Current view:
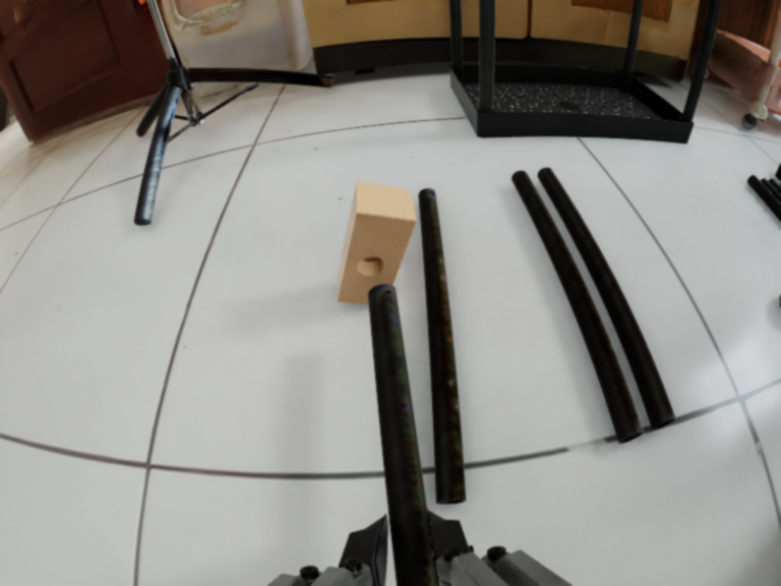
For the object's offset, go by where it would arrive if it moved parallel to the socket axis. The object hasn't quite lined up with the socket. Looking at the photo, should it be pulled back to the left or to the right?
It should be pulled back to the left.
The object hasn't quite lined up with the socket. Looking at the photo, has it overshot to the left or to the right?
It has overshot to the right.
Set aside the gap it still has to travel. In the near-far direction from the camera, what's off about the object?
It's too near the camera.
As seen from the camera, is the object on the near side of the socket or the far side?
near
